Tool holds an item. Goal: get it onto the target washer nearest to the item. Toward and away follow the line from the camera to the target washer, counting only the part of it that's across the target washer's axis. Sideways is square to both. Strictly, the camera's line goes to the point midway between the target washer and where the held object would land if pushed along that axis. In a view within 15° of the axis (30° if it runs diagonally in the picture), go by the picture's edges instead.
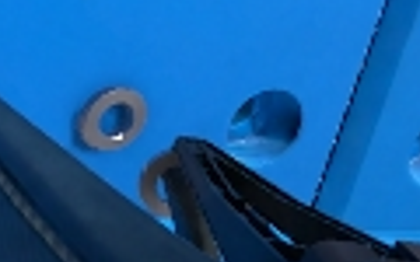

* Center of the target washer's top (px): (117, 120)
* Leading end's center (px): (174, 181)
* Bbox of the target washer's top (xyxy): [86, 90, 147, 151]
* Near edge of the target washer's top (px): (97, 102)
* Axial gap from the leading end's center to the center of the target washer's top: 34 mm
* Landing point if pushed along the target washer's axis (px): (116, 125)
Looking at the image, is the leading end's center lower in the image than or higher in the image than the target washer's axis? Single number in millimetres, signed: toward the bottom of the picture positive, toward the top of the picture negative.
2
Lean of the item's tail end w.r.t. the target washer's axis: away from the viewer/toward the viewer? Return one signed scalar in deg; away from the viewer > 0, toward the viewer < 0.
-10
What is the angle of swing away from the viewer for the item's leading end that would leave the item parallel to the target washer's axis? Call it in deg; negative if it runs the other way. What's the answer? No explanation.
-10
